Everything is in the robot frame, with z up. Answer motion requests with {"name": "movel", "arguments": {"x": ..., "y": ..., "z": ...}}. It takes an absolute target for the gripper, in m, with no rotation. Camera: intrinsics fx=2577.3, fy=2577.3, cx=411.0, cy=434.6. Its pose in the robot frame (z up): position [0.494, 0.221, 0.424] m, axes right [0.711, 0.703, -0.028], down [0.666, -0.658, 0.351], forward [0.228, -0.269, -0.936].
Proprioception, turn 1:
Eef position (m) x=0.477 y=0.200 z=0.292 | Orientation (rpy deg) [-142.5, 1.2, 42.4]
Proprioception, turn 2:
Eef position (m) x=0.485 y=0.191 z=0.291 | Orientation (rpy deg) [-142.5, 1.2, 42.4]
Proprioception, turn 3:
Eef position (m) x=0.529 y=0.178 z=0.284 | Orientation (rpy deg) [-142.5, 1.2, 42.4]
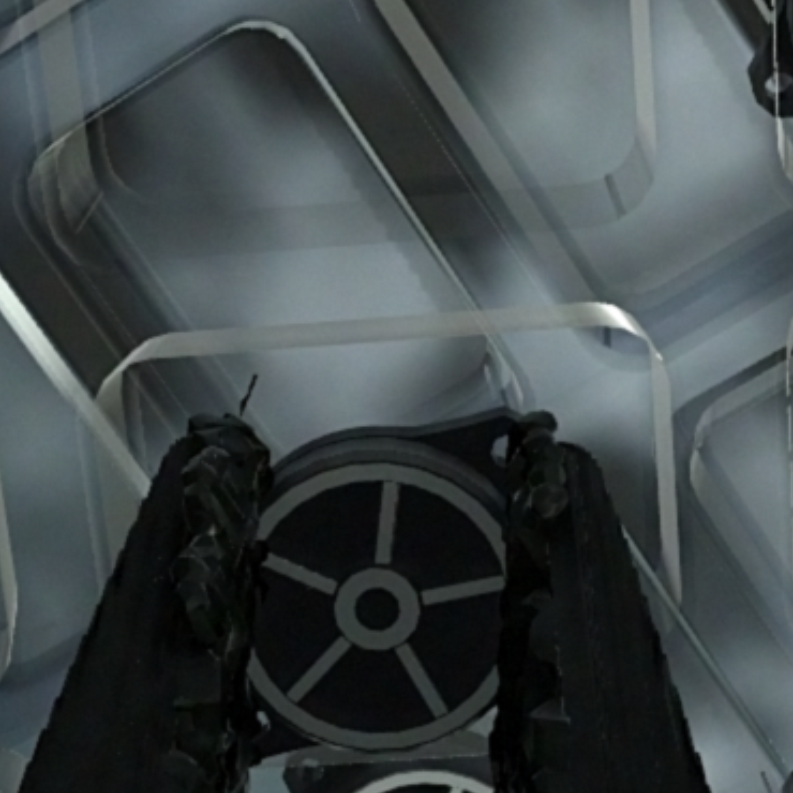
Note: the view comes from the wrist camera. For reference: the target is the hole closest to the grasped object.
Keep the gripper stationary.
{"name": "movel", "arguments": {"x": 0.529, "y": 0.178, "z": 0.284}}
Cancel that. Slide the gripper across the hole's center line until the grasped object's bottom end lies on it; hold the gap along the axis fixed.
{"name": "movel", "arguments": {"x": 0.534, "y": 0.172, "z": 0.284}}
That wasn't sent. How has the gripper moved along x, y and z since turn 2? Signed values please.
x=0.044 y=-0.013 z=-0.007
